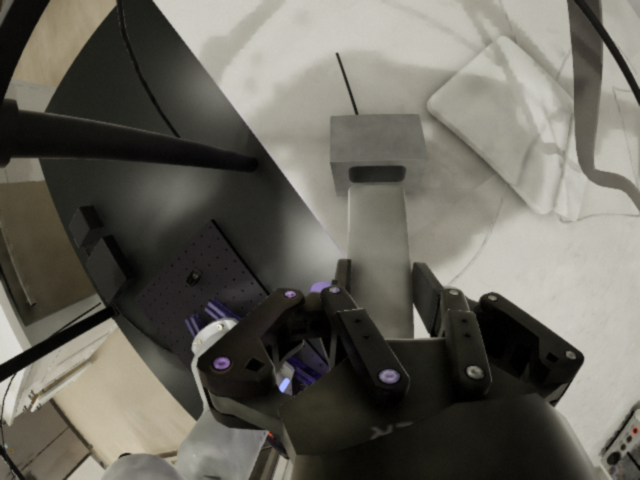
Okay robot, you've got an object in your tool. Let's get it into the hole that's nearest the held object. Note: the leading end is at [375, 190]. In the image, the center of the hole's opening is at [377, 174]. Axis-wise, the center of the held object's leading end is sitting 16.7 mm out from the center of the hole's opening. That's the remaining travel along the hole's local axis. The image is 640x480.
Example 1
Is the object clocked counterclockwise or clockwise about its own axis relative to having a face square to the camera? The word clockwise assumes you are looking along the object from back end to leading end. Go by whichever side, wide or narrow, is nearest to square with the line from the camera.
Clockwise

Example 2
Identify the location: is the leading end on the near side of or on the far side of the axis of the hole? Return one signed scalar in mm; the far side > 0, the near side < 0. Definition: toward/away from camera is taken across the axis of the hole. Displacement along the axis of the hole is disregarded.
-4.8

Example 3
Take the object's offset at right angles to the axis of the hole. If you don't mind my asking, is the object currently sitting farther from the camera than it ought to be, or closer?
closer

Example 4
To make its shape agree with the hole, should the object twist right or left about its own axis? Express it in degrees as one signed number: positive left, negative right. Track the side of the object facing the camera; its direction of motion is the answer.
0

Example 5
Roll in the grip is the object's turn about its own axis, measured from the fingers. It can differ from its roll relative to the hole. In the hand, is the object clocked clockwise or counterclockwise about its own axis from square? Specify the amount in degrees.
Counterclockwise, 7 degrees

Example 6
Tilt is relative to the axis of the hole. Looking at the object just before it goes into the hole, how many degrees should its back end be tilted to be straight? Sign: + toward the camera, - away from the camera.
-6°

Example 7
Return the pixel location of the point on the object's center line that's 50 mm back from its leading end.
[378, 254]

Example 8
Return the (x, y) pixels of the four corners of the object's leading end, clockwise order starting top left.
[349, 183], [402, 183], [400, 196], [350, 197]

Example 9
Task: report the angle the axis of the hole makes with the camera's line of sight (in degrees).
58 degrees

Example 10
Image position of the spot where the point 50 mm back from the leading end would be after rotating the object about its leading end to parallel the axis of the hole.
[378, 257]

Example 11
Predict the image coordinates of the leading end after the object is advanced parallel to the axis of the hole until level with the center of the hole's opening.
[374, 171]
